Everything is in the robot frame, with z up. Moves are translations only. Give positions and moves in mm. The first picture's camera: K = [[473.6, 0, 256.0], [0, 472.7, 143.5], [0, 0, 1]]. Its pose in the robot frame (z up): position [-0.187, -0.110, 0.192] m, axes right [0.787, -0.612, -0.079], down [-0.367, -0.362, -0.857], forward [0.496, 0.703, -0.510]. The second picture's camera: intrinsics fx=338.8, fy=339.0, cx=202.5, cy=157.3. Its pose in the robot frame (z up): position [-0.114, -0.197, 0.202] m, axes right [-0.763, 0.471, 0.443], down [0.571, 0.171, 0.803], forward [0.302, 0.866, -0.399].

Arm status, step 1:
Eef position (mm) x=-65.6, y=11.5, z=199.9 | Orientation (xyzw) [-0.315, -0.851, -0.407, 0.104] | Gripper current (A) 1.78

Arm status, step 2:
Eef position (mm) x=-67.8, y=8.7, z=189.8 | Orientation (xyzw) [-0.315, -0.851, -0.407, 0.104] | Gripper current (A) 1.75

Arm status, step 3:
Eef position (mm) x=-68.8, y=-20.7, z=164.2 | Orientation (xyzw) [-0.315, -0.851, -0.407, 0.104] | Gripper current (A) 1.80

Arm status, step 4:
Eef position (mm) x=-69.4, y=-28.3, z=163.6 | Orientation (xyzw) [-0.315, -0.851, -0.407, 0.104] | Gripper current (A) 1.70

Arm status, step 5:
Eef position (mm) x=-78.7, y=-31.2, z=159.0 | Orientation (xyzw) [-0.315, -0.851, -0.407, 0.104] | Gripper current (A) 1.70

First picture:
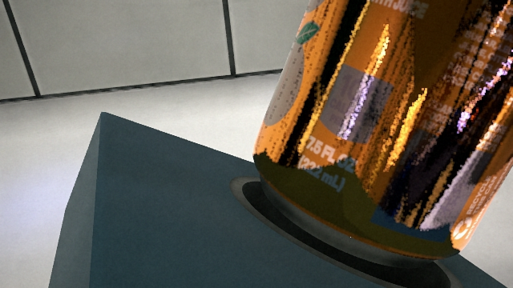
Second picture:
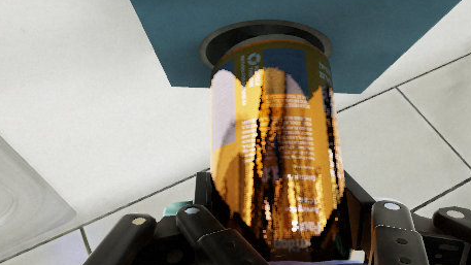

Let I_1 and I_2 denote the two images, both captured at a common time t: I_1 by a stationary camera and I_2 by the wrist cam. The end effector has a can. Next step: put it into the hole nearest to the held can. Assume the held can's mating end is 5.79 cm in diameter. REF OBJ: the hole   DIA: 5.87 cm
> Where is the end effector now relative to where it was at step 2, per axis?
x=-10.9, y=-39.9, z=-30.8
